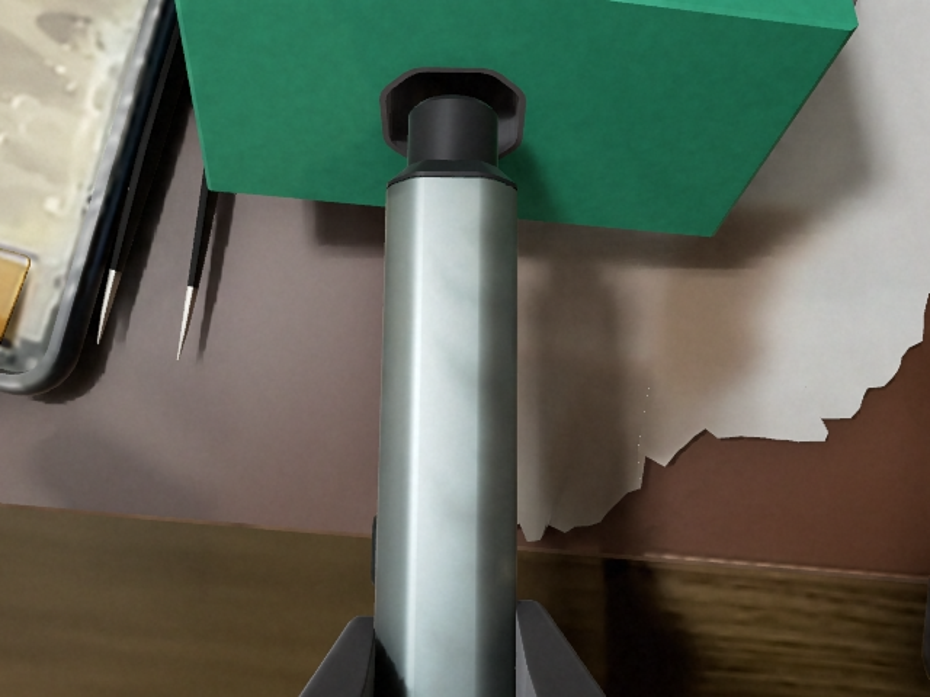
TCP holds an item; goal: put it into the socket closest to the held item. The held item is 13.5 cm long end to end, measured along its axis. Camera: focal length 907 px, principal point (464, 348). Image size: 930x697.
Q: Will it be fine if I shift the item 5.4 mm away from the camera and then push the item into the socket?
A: No. Swing the item's rear end 17° toward the camera, pivoting on its leading end. Then make that move, and slide it straight in.
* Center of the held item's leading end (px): (453, 111)
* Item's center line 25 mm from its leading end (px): (450, 296)
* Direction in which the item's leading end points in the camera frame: [0.01, -0.98, 0.18]
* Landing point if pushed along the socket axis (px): (453, 92)
